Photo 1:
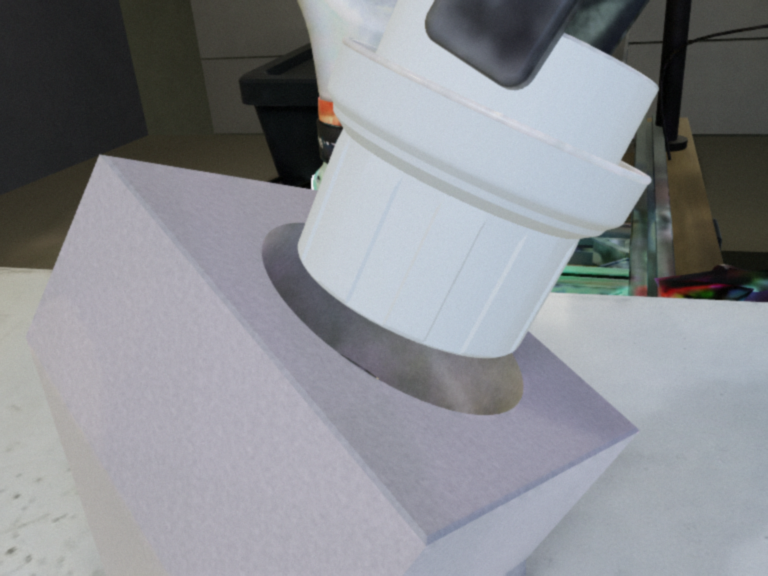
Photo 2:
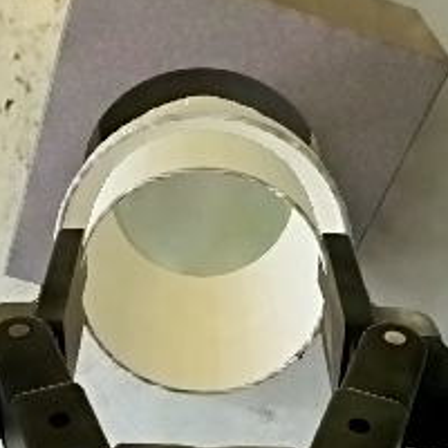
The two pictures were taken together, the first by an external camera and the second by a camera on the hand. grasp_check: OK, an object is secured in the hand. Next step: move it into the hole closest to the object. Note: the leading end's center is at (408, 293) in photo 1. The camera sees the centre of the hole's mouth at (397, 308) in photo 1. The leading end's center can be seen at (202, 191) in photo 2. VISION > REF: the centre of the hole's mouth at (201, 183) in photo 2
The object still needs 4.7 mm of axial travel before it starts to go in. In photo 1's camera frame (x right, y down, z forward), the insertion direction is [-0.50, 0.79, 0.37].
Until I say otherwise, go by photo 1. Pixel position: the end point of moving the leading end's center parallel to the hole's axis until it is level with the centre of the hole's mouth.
(398, 308)

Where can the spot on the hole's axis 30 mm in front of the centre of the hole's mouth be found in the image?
(463, 207)

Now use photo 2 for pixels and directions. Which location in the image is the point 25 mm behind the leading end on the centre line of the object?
(202, 222)

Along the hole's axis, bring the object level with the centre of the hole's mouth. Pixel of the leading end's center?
(202, 183)

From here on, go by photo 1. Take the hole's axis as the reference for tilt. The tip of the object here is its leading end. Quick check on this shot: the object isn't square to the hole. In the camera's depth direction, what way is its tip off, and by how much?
Toward the camera, 3°

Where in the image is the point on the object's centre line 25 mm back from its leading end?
(452, 200)

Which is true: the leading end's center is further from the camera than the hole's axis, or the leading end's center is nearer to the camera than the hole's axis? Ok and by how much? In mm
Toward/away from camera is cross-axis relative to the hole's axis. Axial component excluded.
0 mm

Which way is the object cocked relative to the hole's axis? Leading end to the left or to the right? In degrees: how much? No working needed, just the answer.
7° right

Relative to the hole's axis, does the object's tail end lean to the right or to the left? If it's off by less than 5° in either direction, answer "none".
Left

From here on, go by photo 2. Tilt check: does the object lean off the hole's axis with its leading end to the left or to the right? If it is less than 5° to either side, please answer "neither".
neither
